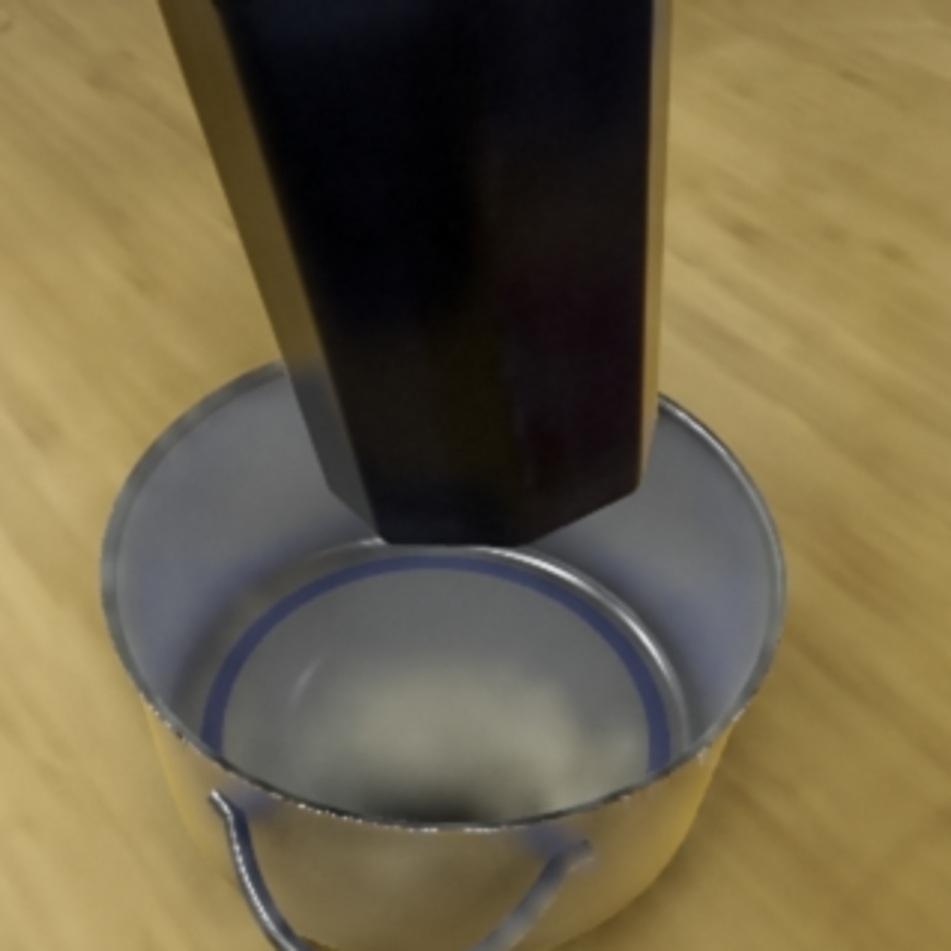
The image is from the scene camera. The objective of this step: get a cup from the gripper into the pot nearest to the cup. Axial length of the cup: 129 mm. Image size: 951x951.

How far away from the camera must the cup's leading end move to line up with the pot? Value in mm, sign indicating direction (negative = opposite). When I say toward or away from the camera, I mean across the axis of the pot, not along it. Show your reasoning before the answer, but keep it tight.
Bottom at [492, 458], pot at [444, 537]
Gap along the axis ≈ 11.2 mm
Pushed straight in, it lands at [487, 507]
Its miss has a component of 31.8 px away from the camera
Scale that way ≈ 4.06 px/mm
Offset = 31.8 / 4.06 = 7.8 mm
=> -7.8
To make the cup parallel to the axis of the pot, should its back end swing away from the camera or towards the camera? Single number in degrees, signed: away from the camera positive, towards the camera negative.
-10
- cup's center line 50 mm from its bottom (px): [444, 138]
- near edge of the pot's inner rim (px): [421, 822]
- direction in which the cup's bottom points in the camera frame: [0.17, 0.72, 0.68]
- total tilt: 15 deg
